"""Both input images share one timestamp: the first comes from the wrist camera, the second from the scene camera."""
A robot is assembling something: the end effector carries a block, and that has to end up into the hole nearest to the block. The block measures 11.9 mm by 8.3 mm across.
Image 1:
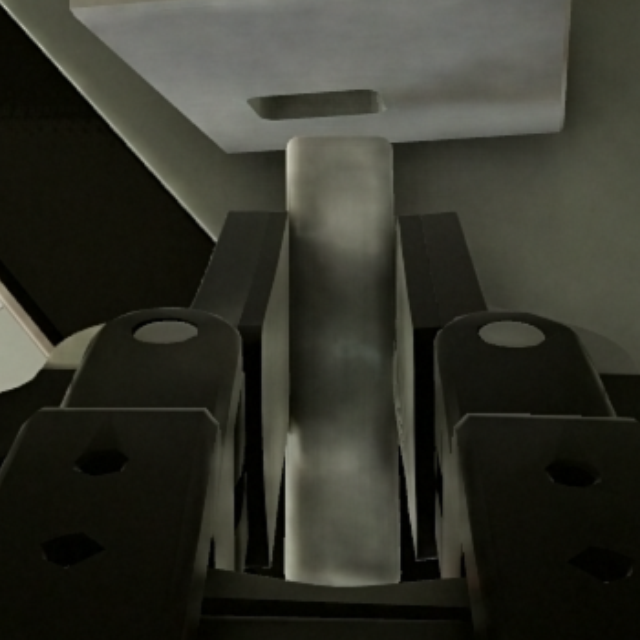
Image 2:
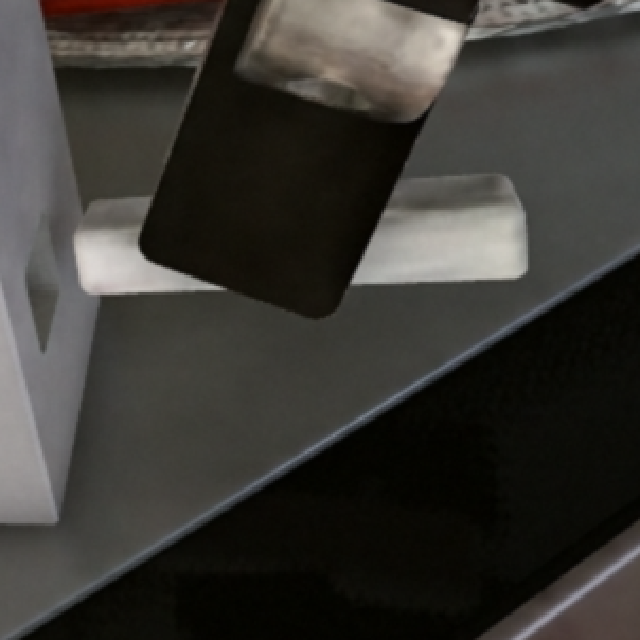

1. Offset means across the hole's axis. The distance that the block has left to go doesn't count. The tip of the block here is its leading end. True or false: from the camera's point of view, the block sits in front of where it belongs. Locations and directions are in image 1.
True

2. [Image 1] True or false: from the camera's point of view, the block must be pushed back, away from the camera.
True

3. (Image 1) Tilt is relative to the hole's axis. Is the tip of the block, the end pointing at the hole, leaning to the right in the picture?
Yes

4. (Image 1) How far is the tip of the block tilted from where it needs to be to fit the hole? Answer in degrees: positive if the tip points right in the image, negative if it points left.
+2°

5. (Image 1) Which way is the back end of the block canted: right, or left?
It's canted left.

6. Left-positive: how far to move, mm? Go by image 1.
2 mm
